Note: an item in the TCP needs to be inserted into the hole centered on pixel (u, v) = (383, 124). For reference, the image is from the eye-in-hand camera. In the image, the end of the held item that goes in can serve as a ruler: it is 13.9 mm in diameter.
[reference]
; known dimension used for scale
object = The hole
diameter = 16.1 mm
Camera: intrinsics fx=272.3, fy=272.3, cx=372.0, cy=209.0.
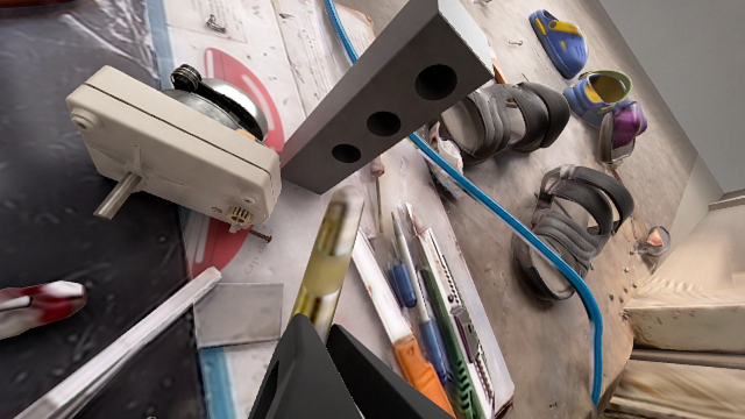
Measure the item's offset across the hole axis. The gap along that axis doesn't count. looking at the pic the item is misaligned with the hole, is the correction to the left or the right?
to the right
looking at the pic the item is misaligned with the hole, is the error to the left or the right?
to the left
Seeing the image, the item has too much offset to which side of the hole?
The left
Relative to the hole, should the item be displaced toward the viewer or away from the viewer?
Toward the viewer
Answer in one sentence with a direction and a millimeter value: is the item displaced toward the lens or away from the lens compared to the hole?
It is displaced 2.8 mm away from the lens.
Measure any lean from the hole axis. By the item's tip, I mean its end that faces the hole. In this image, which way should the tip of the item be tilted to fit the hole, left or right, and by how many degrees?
Left, 9 degrees
